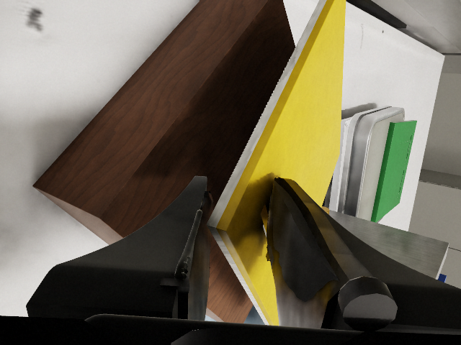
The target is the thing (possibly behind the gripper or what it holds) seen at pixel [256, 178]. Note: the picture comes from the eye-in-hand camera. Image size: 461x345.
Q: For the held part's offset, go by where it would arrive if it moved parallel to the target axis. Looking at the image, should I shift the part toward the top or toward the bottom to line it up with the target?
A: Shift it toward the bottom of the image.
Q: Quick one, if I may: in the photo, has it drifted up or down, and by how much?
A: Up, 7.5 mm
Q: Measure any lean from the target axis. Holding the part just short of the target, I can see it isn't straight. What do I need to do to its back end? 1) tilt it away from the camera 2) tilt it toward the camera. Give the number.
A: 2
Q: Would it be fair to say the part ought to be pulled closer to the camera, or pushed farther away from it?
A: pushed
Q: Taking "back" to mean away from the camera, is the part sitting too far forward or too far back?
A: too far forward
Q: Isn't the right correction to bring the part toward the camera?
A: No
